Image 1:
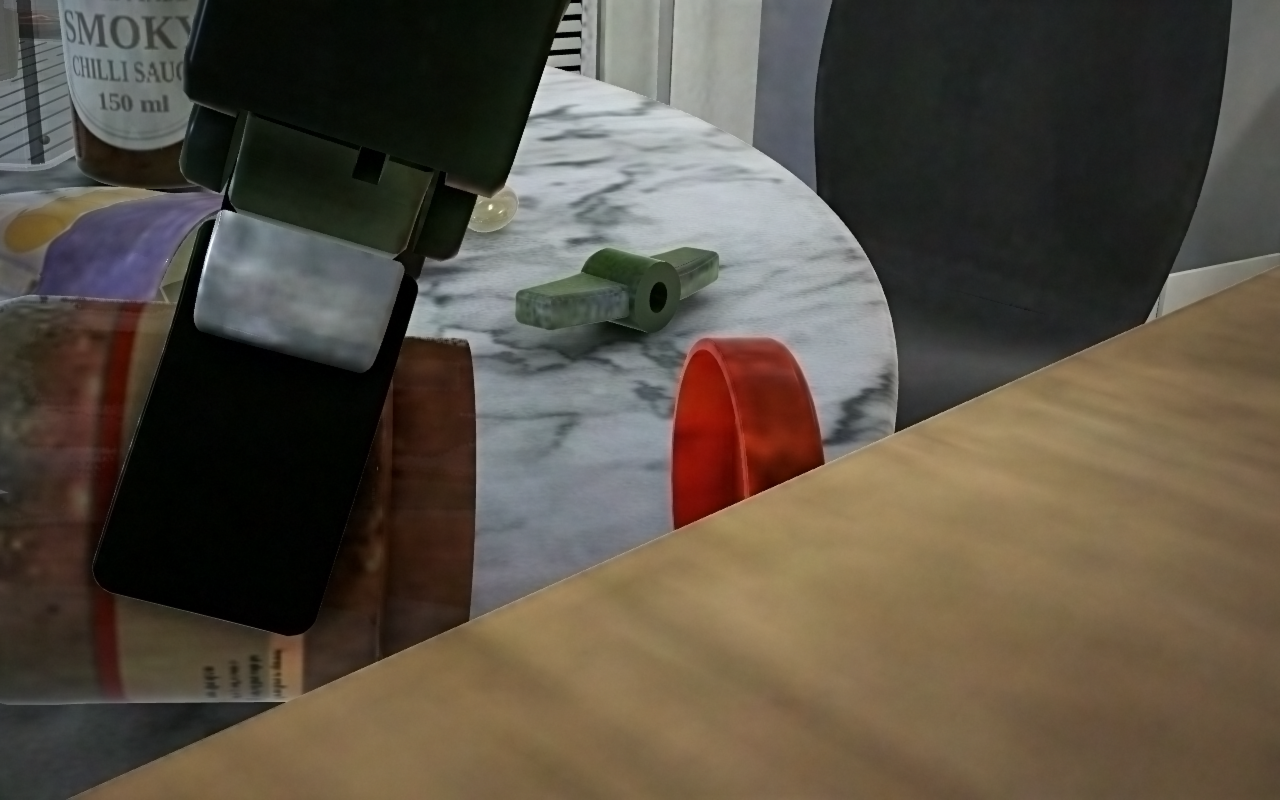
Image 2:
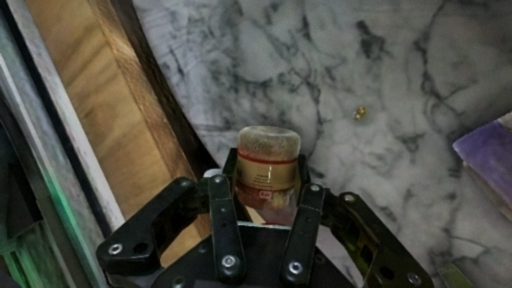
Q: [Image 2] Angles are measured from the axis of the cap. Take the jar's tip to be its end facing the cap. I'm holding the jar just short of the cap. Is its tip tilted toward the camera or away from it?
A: Away from the camera.

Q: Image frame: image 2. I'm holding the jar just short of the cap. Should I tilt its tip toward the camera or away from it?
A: Toward the camera.

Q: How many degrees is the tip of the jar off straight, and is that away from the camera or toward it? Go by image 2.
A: 3°, away from the camera

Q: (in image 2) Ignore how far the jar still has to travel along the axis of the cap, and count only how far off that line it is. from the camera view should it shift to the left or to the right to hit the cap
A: to the right

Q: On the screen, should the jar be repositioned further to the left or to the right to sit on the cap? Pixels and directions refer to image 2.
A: It should be repositioned further to the right.

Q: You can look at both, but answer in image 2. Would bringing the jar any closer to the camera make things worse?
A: Yes

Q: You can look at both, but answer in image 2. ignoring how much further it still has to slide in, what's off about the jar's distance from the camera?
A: it's too close
